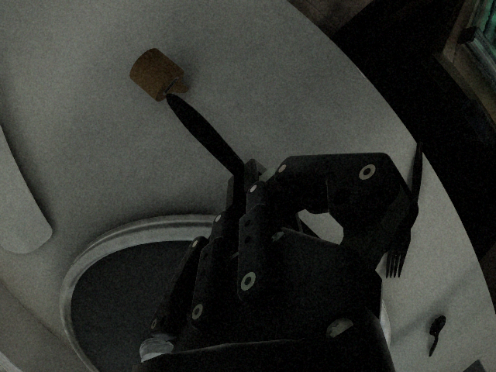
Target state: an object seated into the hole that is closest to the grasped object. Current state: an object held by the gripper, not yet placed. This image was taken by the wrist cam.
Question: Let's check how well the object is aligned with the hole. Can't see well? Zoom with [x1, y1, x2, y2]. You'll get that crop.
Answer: [130, 50, 230, 150]
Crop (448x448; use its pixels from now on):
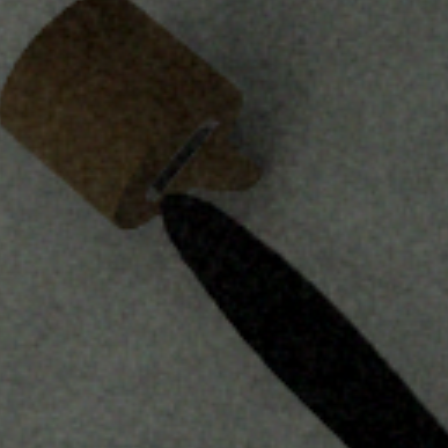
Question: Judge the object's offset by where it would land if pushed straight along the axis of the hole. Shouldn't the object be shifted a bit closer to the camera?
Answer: No
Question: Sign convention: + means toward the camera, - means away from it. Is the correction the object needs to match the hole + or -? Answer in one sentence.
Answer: The correction is -.
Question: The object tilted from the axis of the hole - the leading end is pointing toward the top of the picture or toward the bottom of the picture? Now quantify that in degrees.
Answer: 4° up
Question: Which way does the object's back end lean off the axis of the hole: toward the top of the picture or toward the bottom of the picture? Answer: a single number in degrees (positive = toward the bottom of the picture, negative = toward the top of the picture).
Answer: 4
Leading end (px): (165, 197)
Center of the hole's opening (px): (179, 160)
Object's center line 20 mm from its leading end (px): (258, 290)
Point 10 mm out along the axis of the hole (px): (227, 200)
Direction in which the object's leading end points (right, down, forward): [-0.69, -0.70, -0.19]
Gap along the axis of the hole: 4 mm
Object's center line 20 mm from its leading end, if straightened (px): (264, 283)
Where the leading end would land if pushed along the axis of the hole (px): (148, 182)
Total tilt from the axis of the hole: 4°
